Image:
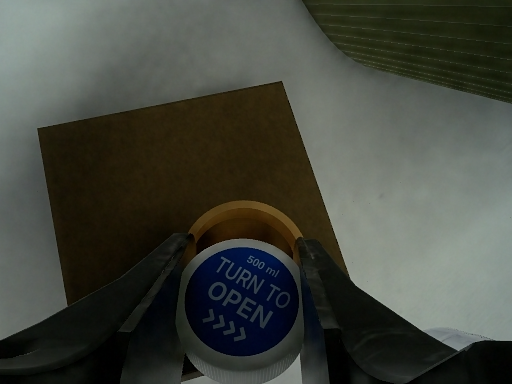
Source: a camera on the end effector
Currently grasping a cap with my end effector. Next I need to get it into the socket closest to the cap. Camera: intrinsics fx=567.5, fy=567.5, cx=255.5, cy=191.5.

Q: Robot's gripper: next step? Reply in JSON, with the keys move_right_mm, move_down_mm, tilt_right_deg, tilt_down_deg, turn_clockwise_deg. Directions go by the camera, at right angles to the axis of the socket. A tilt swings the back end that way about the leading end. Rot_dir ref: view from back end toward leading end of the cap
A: {"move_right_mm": 2.2, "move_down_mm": -19.7, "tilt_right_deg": 5, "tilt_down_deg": 9, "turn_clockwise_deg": 0}
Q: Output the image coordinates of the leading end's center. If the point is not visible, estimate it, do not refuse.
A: (242, 320)
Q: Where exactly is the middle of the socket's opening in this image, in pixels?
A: (245, 261)
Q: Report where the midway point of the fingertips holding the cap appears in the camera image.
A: (244, 231)
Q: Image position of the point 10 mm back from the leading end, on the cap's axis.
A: (242, 306)
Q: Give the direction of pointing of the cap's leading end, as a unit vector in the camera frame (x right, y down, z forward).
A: [0.00, 0.51, 0.86]
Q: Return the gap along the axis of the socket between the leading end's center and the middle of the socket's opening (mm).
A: 19
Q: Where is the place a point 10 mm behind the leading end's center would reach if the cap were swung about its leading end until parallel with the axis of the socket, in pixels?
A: (246, 313)
